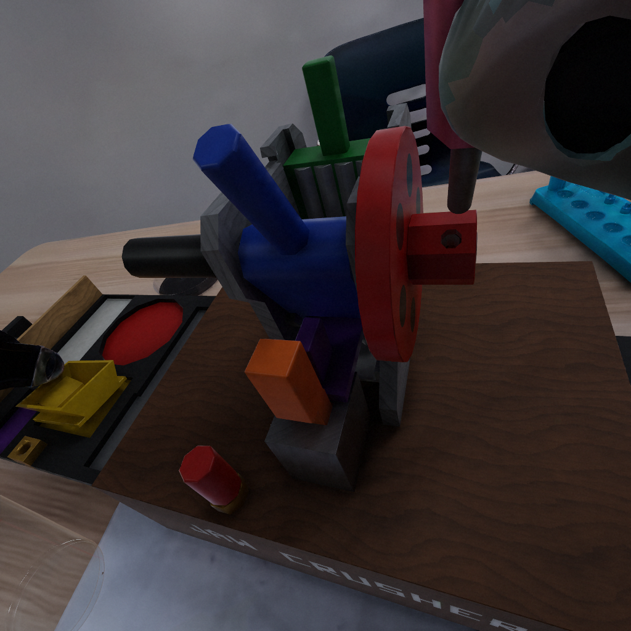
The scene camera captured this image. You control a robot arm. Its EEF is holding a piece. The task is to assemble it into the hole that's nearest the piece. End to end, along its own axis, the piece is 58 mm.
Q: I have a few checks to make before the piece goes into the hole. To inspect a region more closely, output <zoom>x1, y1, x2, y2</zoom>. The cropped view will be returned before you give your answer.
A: <zoom>370, 110, 540, 280</zoom>
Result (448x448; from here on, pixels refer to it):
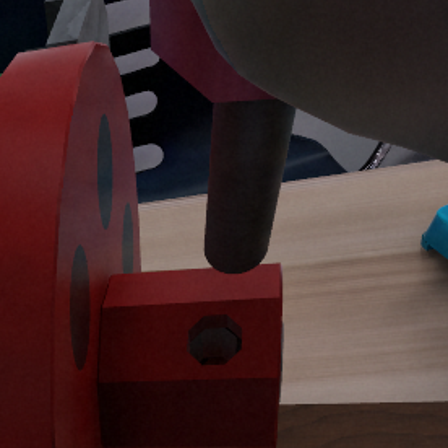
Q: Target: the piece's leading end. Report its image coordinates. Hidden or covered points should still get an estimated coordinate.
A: [234, 256]
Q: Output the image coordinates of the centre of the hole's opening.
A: [214, 340]
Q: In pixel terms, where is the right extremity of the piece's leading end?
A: [263, 253]
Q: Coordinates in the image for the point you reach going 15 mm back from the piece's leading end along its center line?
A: [247, 158]
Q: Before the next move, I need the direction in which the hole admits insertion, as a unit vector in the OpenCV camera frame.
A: [0.37, 0.11, 0.92]
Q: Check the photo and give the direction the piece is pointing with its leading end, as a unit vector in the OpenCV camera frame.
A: [0.31, 0.18, 0.94]
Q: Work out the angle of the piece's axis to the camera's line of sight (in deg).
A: 26
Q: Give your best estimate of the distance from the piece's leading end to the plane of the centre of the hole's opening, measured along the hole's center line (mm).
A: 29.3
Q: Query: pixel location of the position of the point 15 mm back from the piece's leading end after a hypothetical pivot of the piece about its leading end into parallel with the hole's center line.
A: [232, 174]
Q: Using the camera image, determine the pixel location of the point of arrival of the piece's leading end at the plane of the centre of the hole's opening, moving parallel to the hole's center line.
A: [237, 357]
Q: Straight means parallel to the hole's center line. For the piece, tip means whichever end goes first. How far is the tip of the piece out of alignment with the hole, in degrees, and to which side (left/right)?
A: 4 degrees, left
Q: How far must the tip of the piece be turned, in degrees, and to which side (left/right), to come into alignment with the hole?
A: 4 degrees, right
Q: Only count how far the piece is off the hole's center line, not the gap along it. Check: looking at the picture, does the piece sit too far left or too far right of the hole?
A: Too far right
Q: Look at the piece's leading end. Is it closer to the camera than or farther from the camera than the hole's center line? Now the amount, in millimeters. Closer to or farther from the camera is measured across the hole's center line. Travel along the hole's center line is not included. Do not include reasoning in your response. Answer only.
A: 2.4 mm closer
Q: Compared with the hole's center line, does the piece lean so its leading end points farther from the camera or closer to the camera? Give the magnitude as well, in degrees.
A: 4° closer
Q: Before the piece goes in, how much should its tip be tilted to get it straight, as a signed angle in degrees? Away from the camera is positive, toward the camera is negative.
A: +4°
